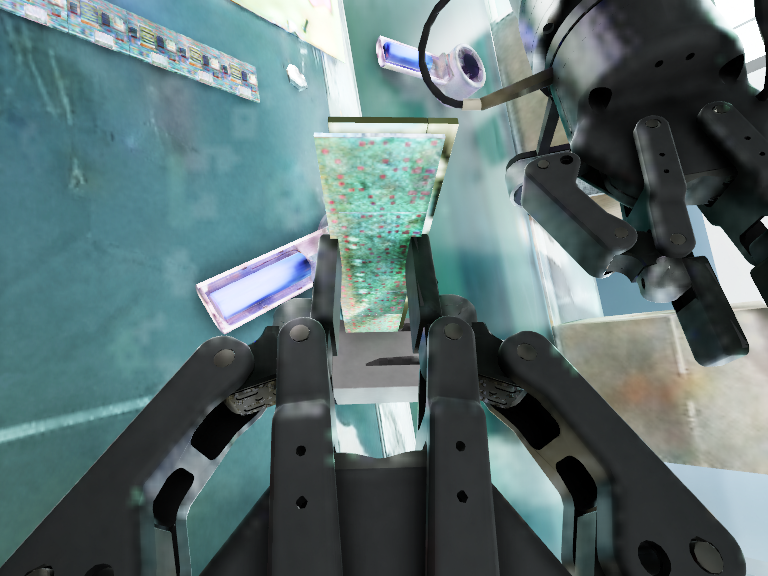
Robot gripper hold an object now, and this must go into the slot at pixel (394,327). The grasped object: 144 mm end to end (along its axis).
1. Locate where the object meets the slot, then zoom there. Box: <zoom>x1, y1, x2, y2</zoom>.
<zoom>270, 200, 470, 400</zoom>
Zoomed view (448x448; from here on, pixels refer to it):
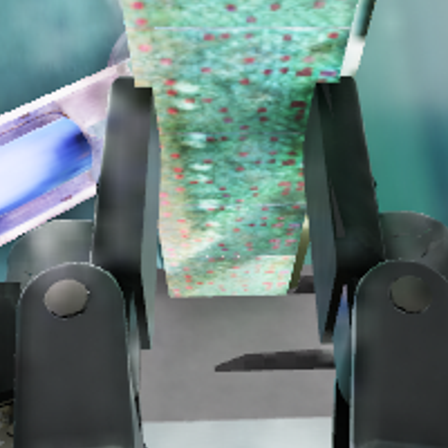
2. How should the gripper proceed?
Move the object 11.6 mm right and 2.7 mm away from the camera. Then slide it straight in.
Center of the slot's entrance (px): (278, 285)
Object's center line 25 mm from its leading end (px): (235, 254)
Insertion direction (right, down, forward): [-0.04, 0.45, 0.89]
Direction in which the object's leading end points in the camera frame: [-0.04, 0.43, 0.90]
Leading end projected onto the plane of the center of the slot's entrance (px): (233, 289)
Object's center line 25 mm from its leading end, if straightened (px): (235, 252)
